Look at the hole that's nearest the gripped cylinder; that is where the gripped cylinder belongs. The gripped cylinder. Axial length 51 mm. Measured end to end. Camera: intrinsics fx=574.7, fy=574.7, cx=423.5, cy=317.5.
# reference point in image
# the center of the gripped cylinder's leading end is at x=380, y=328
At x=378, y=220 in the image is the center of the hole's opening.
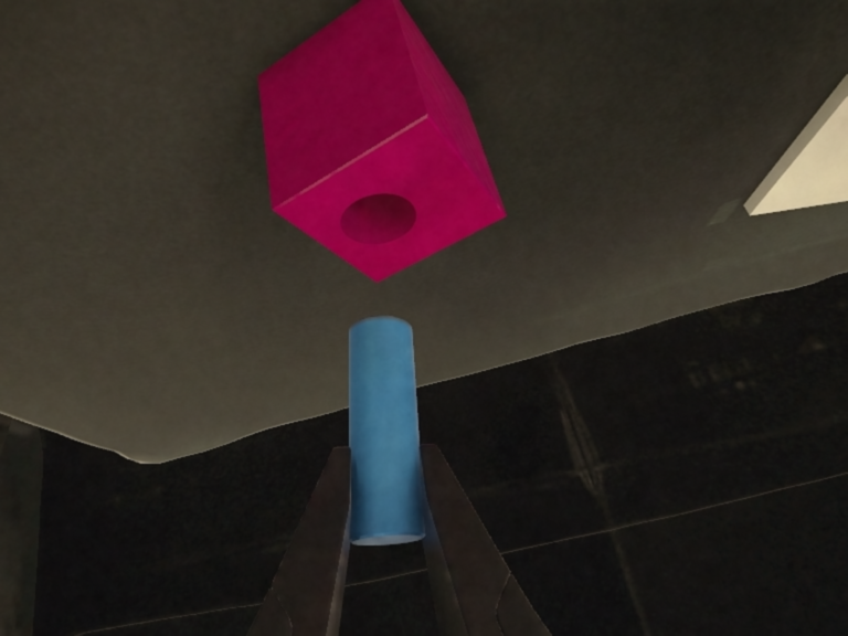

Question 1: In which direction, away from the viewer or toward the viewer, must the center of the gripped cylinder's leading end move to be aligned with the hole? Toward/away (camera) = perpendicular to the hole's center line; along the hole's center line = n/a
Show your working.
Leading end at x=380, y=328, hole at x=378, y=220
Gap along the axis ≈ 28.9 mm
Pushed straight in, it lands at x=363, y=239
Its miss has a component of 15.3 px away from the viewer
Scale that way ≈ 2.28 px/mm
Offset = 15.3 / 2.28 = 6.7 mm
Answer: Toward
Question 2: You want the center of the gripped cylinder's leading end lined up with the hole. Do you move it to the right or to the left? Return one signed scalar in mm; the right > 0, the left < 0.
5.3
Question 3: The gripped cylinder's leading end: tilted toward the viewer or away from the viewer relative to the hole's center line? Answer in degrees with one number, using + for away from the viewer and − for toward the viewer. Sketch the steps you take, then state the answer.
If it were straight, the gripped cylinder would be seen about 62° from end-on
It's seen about 63° from end-on
Its back end leans 63 - 62 = 1° away from the viewer, so its leading end points toward the viewer
Answer: -1
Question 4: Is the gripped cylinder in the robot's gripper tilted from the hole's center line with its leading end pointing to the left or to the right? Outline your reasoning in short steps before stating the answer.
Leading end at x=380, y=328
50 mm back along its center line: x=388, y=536
If it were straight, that would be at x=420, y=530
The difference has a component of 32.9 px to the left
At about 4.7 px/mm, that's 32.9 / 4.7 = 7.0 mm
Its back end leans asin(7.0 / 50) = 8° that way, so its leading end points to the right
Answer: Right
